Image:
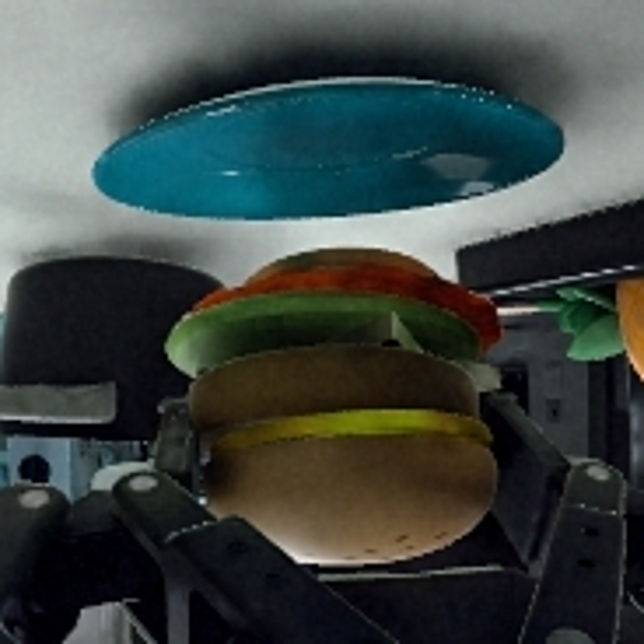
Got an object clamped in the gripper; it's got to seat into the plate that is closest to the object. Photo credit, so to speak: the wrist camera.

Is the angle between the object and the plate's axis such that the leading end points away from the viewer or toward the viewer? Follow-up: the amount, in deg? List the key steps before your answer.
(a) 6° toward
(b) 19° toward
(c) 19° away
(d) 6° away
If it were straight, the object would be seen about 85° from end-on
It's seen about 66° from end-on
Its rear end leans 85 - 66 = 19° toward the viewer, so its leading end points away from the viewer
Final answer: c

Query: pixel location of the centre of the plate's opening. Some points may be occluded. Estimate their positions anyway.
(329, 175)

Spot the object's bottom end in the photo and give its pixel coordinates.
(340, 288)

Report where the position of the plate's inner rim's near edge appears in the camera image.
(320, 101)

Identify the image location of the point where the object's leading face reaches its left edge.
(242, 294)

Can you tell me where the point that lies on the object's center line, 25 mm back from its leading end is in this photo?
(345, 385)

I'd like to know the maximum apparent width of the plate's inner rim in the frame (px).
447

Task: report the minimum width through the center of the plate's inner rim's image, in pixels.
114

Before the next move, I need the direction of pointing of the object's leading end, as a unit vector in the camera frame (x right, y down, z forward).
[0.03, -0.94, 0.34]

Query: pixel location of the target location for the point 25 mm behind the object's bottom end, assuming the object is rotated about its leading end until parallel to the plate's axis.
(346, 389)

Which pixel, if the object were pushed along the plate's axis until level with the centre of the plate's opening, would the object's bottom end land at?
(334, 203)

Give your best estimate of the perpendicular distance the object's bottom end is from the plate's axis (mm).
29.5
